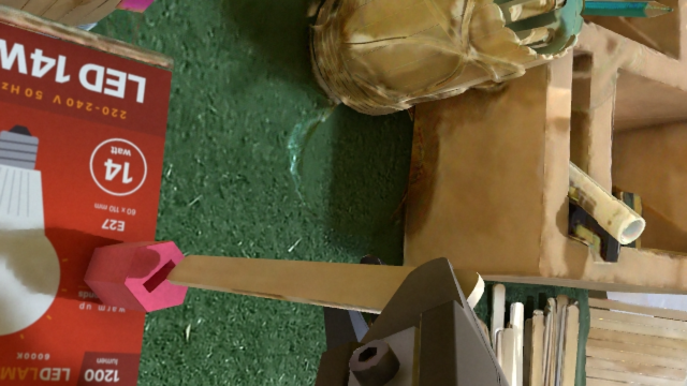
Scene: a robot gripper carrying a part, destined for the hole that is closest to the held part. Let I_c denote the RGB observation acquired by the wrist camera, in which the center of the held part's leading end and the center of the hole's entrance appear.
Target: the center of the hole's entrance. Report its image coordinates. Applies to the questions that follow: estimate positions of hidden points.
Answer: [160, 276]
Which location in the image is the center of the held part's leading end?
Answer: [177, 269]
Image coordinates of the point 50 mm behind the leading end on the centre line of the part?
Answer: [257, 277]
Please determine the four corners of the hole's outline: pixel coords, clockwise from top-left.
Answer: [142, 284], [171, 259], [178, 267], [149, 293]
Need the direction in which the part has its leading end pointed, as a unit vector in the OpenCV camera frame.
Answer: [-0.57, 0.05, 0.82]
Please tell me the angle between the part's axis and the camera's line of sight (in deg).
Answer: 22°
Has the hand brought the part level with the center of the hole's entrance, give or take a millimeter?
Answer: no
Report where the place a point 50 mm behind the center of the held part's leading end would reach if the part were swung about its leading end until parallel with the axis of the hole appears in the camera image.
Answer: [260, 273]
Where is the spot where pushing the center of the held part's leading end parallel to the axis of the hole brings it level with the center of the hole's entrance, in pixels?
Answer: [167, 268]
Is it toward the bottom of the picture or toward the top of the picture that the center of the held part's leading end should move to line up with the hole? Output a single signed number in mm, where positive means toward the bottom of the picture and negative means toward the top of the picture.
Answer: +2.3
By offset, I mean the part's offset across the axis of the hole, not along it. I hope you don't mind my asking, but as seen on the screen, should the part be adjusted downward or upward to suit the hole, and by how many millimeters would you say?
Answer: Downward, 2.3 mm
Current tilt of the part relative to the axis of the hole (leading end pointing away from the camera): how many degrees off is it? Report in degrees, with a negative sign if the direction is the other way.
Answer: +1
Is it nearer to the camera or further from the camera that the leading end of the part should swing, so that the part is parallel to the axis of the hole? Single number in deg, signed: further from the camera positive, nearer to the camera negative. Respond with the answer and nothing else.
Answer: -1
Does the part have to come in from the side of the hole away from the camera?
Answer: Yes
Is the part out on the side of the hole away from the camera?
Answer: Yes
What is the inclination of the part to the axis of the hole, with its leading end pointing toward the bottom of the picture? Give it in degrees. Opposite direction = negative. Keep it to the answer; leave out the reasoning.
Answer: -1
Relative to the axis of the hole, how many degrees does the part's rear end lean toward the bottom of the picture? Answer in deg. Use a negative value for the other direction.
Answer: +1
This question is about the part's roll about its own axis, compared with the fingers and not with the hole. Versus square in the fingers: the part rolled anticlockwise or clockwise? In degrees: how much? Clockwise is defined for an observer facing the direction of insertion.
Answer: anticlockwise, 7°
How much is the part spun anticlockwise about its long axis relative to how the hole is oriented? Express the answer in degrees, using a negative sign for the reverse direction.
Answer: +6
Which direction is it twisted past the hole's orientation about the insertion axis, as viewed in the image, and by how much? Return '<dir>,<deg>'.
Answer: counterclockwise,6
